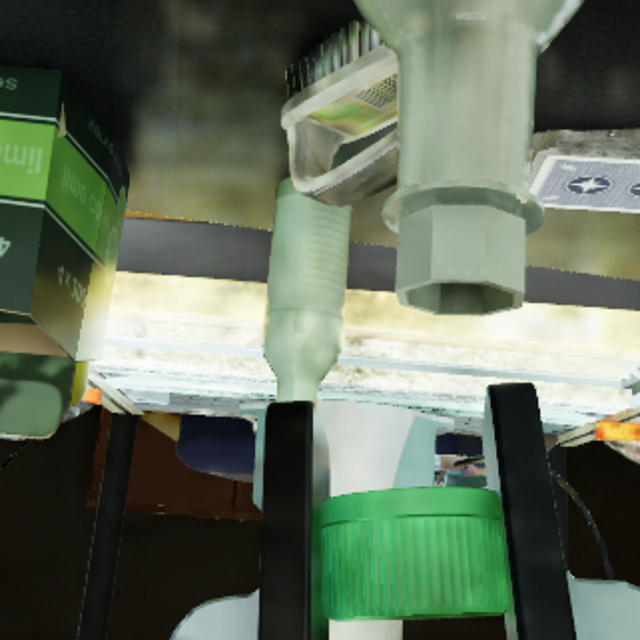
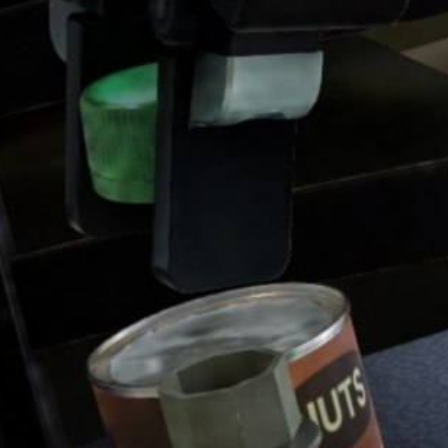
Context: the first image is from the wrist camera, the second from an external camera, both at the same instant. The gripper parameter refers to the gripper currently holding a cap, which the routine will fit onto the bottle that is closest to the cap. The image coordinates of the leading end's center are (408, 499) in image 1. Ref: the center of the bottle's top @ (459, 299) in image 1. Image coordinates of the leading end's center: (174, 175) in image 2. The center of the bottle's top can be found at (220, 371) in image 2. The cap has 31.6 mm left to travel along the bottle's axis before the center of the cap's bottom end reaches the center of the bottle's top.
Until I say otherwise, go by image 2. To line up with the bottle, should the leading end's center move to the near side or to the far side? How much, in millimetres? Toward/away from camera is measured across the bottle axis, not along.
near side, 7.7 mm

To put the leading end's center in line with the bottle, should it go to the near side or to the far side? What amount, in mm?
near side, 7.7 mm

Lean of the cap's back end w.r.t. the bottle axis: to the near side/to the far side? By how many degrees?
near side, 5°

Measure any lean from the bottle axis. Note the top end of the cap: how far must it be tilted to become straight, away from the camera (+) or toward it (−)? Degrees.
5°

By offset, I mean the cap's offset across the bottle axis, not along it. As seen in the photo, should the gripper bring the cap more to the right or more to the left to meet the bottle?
It should bring it more to the left.

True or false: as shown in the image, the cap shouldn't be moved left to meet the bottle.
False

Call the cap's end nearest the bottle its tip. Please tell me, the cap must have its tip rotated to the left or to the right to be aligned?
To the right.

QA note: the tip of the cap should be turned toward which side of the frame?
Right
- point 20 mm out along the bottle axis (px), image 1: (455, 425)
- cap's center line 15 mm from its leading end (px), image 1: (417, 611)
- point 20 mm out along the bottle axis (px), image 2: (189, 256)
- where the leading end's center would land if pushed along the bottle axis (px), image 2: (223, 355)
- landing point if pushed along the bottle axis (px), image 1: (417, 289)

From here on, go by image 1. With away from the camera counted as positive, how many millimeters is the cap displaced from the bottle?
-4.2 mm

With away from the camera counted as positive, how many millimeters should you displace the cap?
4.2 mm

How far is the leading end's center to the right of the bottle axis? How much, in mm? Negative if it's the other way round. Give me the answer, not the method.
-6.5

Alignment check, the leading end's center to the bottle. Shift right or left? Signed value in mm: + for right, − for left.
6.5
